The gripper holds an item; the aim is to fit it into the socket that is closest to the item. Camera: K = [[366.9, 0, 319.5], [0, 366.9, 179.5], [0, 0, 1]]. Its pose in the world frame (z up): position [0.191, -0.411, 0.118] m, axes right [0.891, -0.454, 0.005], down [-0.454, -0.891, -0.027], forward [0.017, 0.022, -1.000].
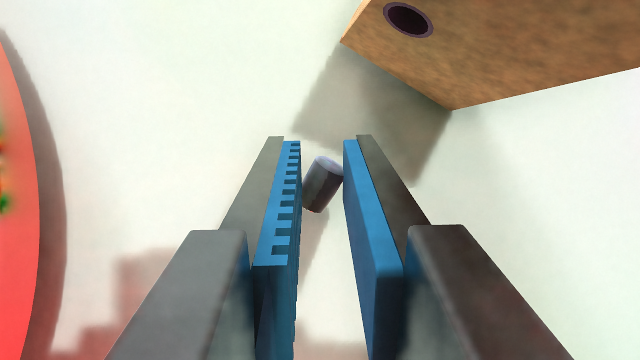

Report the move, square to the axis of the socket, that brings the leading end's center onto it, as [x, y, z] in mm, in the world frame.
[0.0, 0.1, 6.2]

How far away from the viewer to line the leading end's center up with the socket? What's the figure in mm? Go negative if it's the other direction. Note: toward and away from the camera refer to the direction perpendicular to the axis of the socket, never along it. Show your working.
Leading end at (332, 163), socket at (407, 20)
Gap along the axis ≈ 35.4 mm
Pushed straight in, it lands at (401, 32)
Its miss has a component of 13.4 px away from the viewer
Scale that way ≈ 2.18 px/mm
Offset = 13.4 / 2.18 = 6.1 mm
Answer: -6.1

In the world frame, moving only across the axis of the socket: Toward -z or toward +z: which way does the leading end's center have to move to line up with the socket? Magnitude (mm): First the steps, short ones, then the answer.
Move to the right ≈ -0.1 mm, along [0.57, -0.82, 0.00]
Move away from the viewer ≈ -6.2 mm, along [0.00, 0.00, -1.00]
z: -0.1 × 0.0 + -6.2 × -1.0 = 6.2 mm
Answer: +z, 6.2 mm

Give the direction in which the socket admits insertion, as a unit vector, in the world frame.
[0.82, 0.57, 0.00]

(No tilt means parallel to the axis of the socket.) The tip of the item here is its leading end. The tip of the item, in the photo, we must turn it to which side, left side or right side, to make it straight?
left

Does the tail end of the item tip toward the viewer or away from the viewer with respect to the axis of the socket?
Away

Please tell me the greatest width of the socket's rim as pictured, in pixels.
44 px

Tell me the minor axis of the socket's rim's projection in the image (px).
23 px

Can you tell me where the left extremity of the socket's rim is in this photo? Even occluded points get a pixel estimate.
(387, 10)

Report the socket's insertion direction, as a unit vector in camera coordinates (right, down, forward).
[0.47, -0.88, 0.03]

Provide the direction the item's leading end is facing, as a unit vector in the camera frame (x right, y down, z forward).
[0.46, -0.82, -0.35]

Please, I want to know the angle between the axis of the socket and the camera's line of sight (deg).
62°
